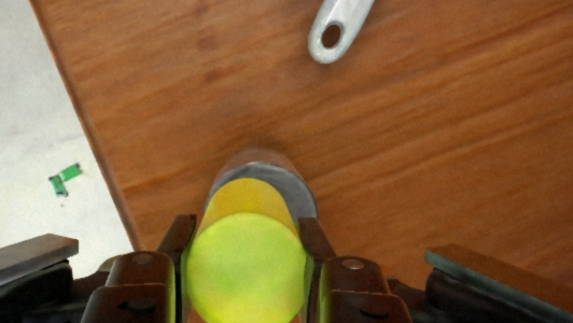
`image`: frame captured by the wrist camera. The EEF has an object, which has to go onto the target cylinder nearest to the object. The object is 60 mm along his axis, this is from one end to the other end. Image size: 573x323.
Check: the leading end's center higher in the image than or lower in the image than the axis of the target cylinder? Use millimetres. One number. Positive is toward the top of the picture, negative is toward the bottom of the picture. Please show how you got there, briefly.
Leading end at (247,218), target cylinder at (260,220)
Gap along the axis ≈ 5.0 mm
Pushed straight on, it lands at (247,214)
Its miss has a component of 5.6 px toward the top of the picture
Scale that way ≈ 2.65 px/mm
Offset = 5.6 / 2.65 = 2.1 mm
Final answer: 2.1
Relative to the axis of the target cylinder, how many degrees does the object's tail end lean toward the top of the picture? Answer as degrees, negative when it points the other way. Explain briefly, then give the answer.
Leading end at (247,218)
50 mm back along its center line: (247,262)
If it were straight, that would be at (247,267)
The difference has a component of 4.8 px toward the top of the picture
At about 3.82 px/mm, that's 4.8 / 3.82 = 1.3 mm
Its tail end leans asin(1.3 / 50) = 1° that way, so its leading end points toward the bottom of the picture
Final answer: 1
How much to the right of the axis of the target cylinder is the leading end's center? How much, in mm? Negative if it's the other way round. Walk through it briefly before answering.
Leading end at (247,218), target cylinder at (260,220)
Gap along the axis ≈ 5.0 mm
Pushed straight on, it lands at (247,214)
Its miss has a component of 13.6 px left
Scale that way ≈ 2.69 px/mm
Offset = 13.6 / 2.69 = 5.1 mm
Final answer: -5.1
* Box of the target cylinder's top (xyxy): [203, 163, 318, 276]
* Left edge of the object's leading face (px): (206,218)
